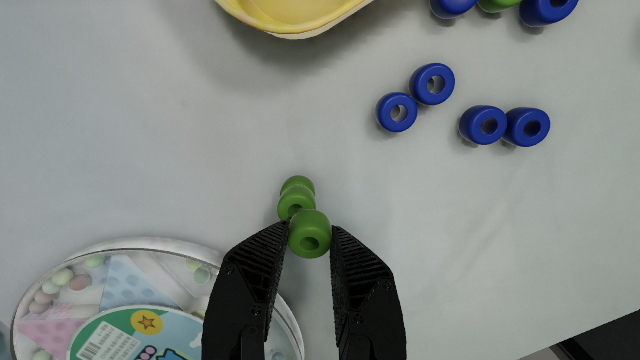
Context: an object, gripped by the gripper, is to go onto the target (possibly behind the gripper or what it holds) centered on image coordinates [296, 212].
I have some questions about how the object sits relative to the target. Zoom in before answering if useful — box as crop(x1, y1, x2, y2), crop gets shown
crop(250, 140, 380, 270)
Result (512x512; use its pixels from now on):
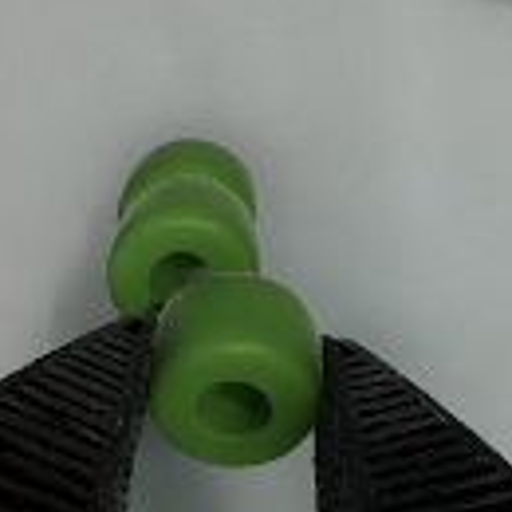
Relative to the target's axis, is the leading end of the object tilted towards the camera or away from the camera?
Towards
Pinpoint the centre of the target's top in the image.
(181, 283)
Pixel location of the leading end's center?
(237, 330)
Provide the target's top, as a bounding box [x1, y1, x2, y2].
[108, 216, 253, 348]
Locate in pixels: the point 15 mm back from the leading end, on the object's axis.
(234, 392)
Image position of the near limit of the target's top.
(189, 215)
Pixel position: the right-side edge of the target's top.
(254, 292)
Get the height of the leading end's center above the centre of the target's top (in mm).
12.4 mm
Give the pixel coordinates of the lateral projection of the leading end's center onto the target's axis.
(175, 315)
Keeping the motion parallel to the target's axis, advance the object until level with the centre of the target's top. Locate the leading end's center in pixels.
(240, 297)
